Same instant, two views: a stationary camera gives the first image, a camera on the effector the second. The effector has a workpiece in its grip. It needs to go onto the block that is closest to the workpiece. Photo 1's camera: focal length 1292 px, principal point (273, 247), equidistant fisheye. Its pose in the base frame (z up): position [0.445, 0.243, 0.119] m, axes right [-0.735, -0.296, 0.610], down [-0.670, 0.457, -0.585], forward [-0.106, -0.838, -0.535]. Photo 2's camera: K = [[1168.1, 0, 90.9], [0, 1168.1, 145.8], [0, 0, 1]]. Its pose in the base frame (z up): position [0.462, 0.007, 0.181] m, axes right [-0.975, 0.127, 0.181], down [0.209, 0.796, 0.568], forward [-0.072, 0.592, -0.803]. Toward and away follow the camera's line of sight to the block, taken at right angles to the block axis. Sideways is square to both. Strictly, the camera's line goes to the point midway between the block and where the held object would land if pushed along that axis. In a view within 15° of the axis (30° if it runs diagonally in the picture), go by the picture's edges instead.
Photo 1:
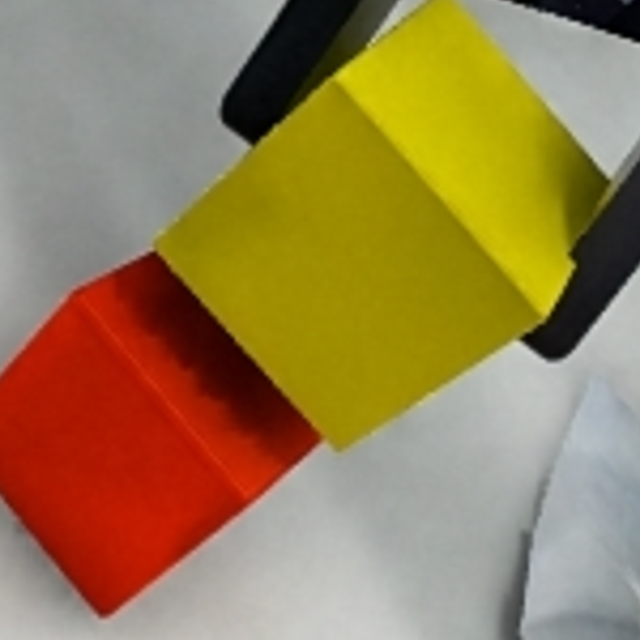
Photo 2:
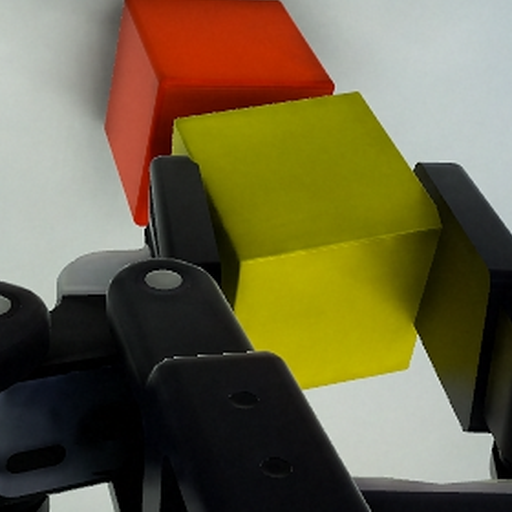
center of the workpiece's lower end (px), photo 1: (304, 285)
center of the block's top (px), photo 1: (231, 349)
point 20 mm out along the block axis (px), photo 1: (343, 245)
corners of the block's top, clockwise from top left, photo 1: (72, 286), (214, 216), (368, 401), (251, 507)
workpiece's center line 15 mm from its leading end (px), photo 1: (393, 215)
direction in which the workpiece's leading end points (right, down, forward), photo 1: [-0.61, 0.51, 0.61]
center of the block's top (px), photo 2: (234, 159)
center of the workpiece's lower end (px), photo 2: (257, 178)
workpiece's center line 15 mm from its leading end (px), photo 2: (292, 245)
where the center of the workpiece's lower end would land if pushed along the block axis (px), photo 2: (238, 140)
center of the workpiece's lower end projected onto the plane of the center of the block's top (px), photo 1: (247, 337)
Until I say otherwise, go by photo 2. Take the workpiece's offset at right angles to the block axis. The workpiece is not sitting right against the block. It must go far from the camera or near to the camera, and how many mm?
Far from the camera, by 3.2 mm.
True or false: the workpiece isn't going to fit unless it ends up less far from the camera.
False
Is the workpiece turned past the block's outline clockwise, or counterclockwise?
counterclockwise
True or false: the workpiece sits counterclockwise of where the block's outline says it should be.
True.
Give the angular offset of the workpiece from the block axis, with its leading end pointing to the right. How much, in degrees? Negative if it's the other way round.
-0.6
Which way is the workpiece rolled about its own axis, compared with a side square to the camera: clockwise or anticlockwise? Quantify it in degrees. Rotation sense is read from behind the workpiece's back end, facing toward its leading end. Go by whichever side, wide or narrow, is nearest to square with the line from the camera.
clockwise, 25.2°
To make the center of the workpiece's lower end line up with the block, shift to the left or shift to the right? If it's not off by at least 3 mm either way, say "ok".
ok
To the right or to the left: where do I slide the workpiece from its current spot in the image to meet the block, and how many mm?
To the left, 2.0 mm
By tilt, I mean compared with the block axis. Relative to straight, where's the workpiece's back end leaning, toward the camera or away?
It's leaning away from the camera.
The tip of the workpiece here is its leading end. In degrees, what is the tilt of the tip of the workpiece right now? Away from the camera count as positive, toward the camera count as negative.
-6.1°
